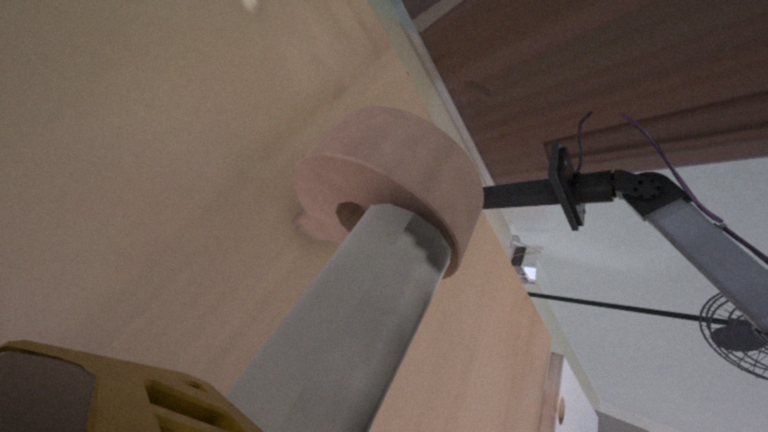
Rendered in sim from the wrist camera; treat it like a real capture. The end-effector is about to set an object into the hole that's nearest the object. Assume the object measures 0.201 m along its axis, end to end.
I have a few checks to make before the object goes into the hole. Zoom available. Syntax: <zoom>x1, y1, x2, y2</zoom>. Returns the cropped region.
<zoom>230, 62, 600, 432</zoom>
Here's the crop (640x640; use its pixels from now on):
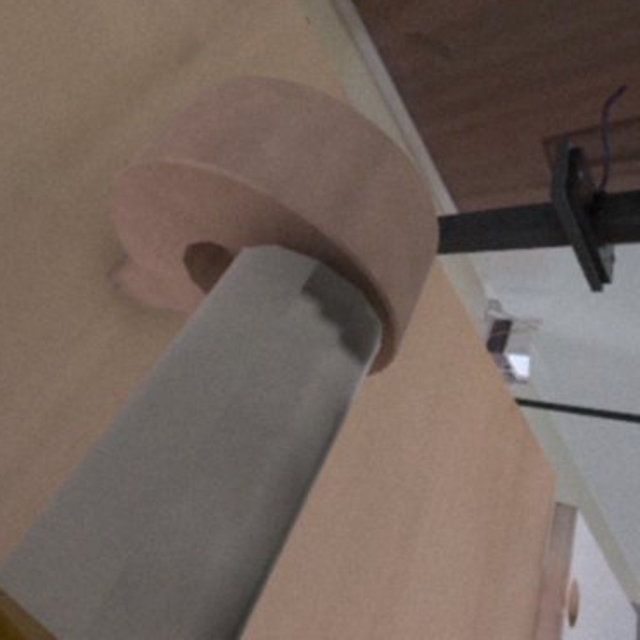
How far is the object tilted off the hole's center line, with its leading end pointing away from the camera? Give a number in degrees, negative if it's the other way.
0
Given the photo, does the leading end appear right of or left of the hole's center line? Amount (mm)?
Right, 11.0 mm
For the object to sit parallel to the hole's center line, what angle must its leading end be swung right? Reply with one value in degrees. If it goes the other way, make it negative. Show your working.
Leading end at (304, 303)
30 mm back along its center line: (193, 477)
If it were straight, that would be at (204, 484)
The difference has a component of 12.6 px left
At about 7.82 px/mm, that's 12.6 / 7.82 = 1.6 mm
Its back end leans asin(1.6 / 30) = 3° that way, so its leading end points right
So: -3
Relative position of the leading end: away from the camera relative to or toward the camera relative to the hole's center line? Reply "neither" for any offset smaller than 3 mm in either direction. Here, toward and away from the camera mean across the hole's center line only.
Toward
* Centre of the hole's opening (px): (240, 290)
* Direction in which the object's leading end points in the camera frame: [0.51, -0.70, 0.49]
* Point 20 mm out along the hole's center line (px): (184, 375)
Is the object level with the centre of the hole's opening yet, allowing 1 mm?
No
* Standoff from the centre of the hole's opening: 4.1 mm
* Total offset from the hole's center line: 20.3 mm
